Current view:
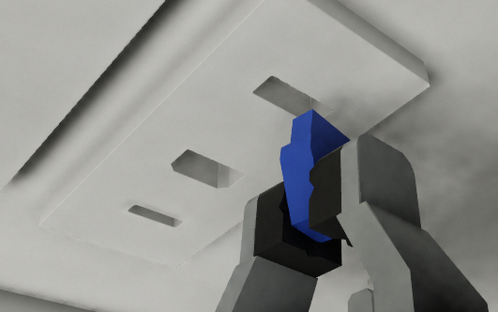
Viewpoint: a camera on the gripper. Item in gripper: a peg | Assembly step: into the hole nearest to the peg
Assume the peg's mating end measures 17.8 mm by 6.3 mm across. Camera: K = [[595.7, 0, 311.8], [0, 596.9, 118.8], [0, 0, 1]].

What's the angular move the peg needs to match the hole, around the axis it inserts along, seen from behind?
7 degrees counterclockwise
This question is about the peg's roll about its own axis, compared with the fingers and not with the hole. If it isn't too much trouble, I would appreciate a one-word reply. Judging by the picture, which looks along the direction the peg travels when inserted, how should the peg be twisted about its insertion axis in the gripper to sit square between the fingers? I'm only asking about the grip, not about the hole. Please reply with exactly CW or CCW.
CCW
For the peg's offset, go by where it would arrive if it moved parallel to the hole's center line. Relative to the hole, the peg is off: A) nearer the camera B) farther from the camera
B
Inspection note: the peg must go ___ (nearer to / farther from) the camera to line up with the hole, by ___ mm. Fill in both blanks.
Nearer to, 1.0 mm
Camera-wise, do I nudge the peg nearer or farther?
nearer
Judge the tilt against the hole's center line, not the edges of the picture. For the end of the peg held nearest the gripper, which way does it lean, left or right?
left
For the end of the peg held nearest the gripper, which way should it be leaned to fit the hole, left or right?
right
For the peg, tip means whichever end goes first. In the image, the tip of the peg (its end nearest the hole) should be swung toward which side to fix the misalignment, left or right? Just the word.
left
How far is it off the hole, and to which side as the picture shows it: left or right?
7.3 mm to the right
